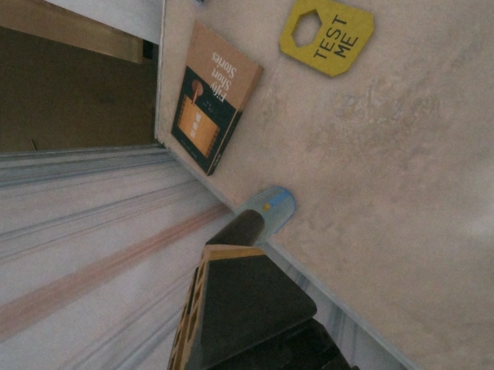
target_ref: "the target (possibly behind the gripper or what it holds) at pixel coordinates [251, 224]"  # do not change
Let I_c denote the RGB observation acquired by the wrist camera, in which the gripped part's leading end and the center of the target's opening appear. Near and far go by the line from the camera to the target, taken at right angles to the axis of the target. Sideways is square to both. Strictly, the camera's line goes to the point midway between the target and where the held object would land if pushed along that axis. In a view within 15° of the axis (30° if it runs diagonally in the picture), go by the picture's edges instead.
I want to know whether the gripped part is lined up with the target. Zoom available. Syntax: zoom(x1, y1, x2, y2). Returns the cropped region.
zoom(190, 160, 300, 270)
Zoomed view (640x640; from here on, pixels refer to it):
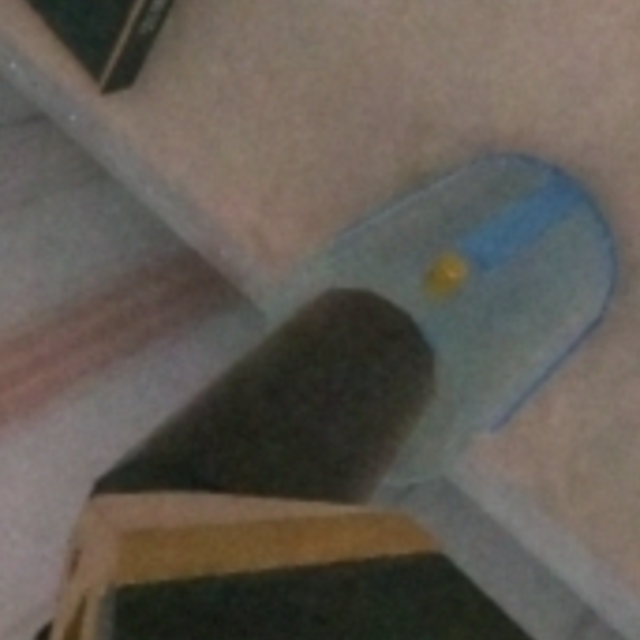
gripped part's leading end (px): (357, 365)
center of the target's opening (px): (357, 373)
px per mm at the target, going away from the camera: 3.4
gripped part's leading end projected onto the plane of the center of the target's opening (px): (373, 354)
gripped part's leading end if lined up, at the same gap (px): (342, 384)
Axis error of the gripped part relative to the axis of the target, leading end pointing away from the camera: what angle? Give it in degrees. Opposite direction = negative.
14
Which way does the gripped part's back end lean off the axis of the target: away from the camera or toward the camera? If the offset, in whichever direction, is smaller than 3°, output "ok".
toward
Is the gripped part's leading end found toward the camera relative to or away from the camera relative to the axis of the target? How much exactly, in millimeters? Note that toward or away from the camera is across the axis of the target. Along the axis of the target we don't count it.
toward, 6.7 mm
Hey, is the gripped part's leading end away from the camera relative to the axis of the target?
no
